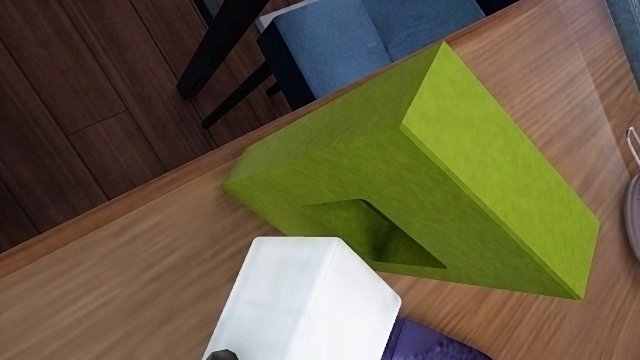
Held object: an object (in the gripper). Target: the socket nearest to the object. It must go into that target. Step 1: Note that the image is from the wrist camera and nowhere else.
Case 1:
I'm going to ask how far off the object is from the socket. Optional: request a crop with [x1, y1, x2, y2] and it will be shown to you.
[200, 20, 540, 360]
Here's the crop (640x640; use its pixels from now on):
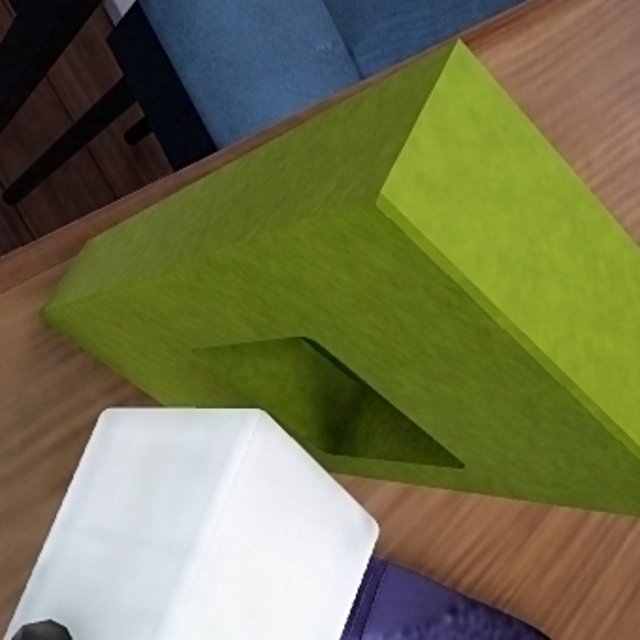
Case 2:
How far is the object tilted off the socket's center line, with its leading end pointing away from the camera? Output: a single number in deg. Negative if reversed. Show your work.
If it were straight, the object would be seen about 78° from end-on
It's seen about 70° from end-on
Its tail end leans 78 - 70 = 8° toward the camera, so its leading end points away from the camera
Final answer: 8
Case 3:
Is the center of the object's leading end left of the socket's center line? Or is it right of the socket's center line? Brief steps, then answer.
Leading end at (240, 462), socket at (318, 405)
Gap along the axis ≈ 14.1 mm
Pushed straight in, it lands at (280, 385)
Its miss has a component of 42.6 px left
Scale that way ≈ 6.26 px/mm
Offset = 42.6 / 6.26 = 6.8 mm
Final answer: left
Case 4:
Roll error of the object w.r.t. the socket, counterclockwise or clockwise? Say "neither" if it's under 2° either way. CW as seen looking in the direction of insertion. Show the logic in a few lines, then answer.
Across its leading end, its midline runs from (173, 402) to (297, 513)
Matched to the socket, that would run from (156, 404) to (315, 514)
So it's rolled about 14° clockwise
Final answer: clockwise
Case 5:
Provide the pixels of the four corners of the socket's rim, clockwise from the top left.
(186, 349), (308, 335), (471, 469), (324, 453)
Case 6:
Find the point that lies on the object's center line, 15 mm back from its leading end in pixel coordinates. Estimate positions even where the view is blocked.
(203, 555)
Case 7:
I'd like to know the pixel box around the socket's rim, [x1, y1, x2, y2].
[186, 335, 471, 469]
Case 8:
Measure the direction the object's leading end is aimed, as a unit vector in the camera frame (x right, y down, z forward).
[0.37, -0.78, 0.51]
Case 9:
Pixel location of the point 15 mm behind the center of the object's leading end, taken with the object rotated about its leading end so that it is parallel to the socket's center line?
(194, 553)
